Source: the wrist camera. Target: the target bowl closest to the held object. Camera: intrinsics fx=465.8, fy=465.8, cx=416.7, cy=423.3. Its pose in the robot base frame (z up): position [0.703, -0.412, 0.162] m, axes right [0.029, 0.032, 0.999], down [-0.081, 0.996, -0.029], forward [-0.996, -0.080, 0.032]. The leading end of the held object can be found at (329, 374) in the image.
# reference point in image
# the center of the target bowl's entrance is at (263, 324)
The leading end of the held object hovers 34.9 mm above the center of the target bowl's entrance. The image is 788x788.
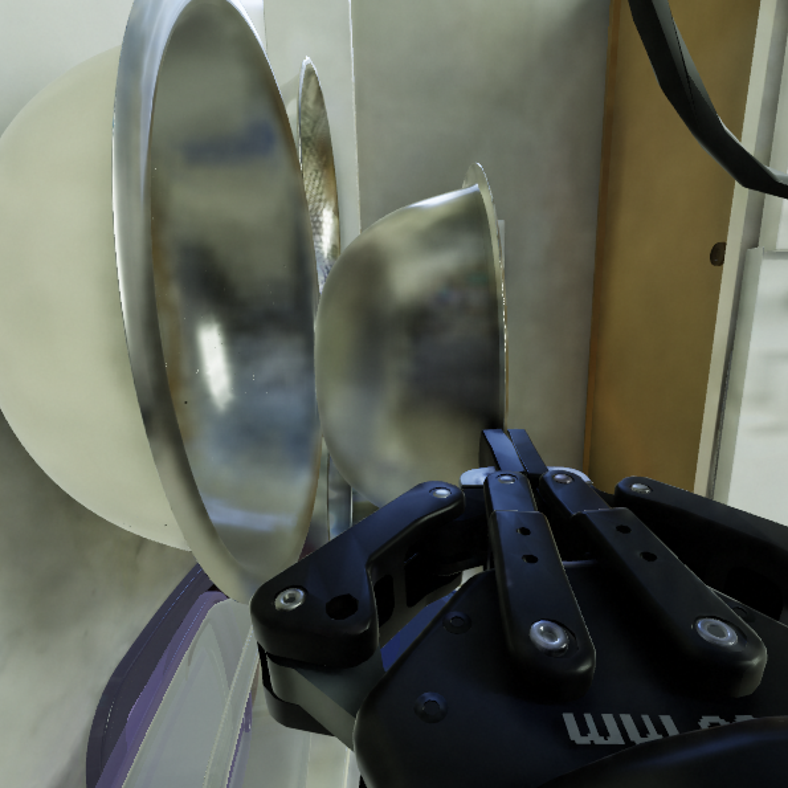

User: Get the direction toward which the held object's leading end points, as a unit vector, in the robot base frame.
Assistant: [-0.01, 0.00, -1.00]

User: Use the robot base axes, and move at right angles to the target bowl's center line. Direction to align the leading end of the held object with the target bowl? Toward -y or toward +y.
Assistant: -y

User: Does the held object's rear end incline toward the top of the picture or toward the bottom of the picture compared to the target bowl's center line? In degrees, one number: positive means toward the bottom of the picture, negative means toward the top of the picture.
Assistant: 0

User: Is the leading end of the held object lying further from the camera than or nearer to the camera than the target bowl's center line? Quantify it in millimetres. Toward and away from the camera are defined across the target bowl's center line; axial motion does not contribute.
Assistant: Can't tell exactly from this view: somewhere between 10.0 mm nearer and 0.0 mm. I'd look again from closer, or from another side.

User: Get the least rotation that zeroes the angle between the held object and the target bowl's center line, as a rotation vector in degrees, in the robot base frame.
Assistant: [0, -1, 0]

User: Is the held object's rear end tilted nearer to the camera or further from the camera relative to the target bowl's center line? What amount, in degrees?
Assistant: 1° nearer

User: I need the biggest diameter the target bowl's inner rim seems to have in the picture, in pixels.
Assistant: 546

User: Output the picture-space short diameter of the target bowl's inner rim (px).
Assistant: 171

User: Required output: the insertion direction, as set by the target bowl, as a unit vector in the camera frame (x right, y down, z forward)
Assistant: [-1.00, 0.03, -0.03]

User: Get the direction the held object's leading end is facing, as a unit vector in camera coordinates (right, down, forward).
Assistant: [-1.00, 0.03, -0.02]

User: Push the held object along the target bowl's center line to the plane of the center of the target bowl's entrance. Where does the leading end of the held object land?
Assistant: (265, 375)

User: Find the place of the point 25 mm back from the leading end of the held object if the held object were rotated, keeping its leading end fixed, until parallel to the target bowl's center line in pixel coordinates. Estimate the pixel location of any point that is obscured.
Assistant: (375, 373)
